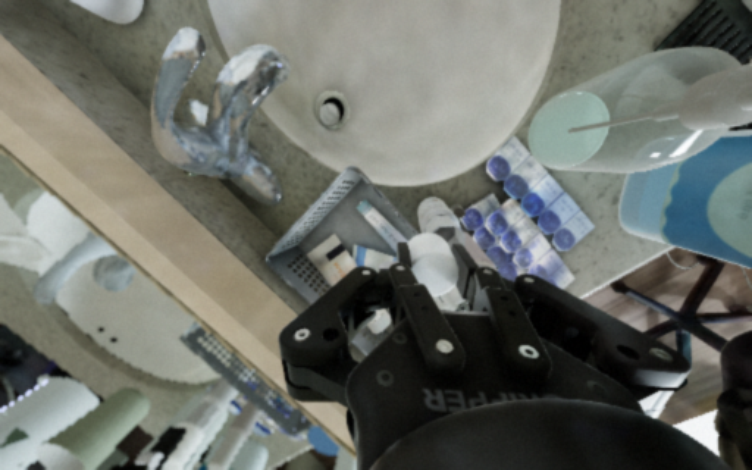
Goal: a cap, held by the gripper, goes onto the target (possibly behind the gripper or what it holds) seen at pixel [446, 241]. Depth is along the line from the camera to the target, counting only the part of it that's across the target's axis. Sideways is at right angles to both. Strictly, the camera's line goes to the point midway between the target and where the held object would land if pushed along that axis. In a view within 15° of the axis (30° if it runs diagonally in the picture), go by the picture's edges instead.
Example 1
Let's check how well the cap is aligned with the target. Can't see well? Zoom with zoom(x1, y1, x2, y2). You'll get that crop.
zoom(360, 170, 510, 320)
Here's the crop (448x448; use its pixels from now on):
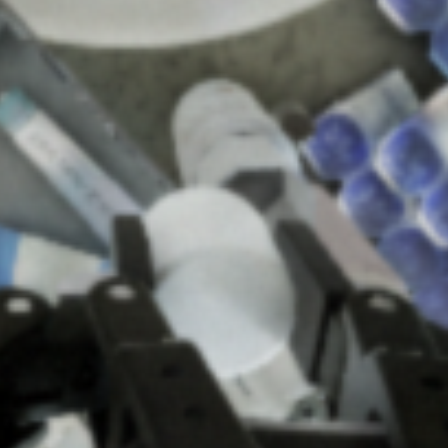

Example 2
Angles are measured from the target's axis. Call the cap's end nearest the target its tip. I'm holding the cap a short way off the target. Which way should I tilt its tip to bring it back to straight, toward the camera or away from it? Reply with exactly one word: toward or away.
away

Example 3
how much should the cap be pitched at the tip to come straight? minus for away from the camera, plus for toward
-5°

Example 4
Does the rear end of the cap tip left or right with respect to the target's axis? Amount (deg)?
right, 1°
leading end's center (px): (198, 246)
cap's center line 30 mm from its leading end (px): (217, 305)
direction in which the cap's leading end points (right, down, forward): [0.07, -0.36, 0.93]

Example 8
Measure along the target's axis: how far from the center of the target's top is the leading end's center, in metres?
Unclear from this far: about 0.0000 to 0.0070 m. A closer look would settle it.
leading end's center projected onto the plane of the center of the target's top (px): (197, 240)
